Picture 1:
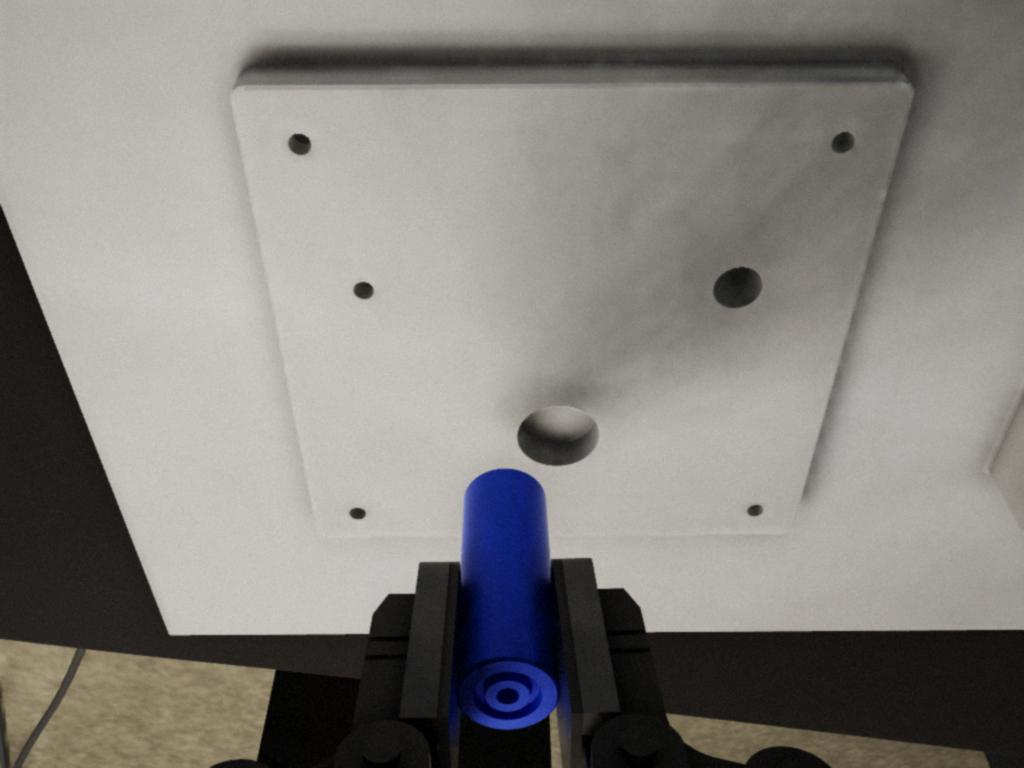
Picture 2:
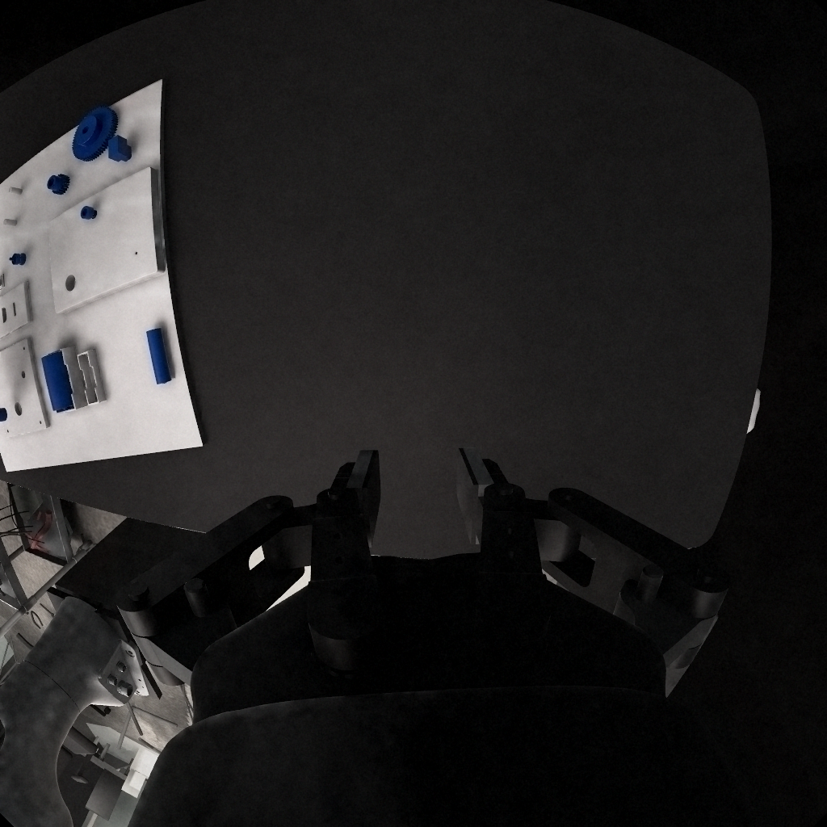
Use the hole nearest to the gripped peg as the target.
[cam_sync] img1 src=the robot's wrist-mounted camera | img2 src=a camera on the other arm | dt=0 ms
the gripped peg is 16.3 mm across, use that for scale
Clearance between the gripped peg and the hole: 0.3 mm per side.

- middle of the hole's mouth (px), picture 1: (558, 436)
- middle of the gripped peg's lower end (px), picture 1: (504, 500)
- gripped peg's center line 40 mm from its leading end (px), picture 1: (507, 653)
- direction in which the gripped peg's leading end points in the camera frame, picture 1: [-0.02, -0.52, 0.86]
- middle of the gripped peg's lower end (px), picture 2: (4, 414)
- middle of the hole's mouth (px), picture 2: (18, 408)
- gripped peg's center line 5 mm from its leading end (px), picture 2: (1, 414)
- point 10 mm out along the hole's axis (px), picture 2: (12, 411)
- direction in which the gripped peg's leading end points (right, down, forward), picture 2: [-0.01, -0.11, 0.99]
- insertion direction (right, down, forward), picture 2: [-0.02, -0.26, 0.96]
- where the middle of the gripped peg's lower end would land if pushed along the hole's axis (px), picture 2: (14, 410)
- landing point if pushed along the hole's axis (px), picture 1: (504, 438)

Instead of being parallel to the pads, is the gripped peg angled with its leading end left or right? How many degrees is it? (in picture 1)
right, 1 degree

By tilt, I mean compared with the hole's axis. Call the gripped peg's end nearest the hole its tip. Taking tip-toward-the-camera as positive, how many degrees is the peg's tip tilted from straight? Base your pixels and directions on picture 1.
-9 degrees

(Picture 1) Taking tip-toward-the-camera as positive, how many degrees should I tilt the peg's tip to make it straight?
9 degrees

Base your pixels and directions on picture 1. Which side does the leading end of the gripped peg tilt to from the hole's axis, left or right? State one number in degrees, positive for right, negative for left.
-1

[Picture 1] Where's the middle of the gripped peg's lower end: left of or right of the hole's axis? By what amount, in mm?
left, 11.4 mm
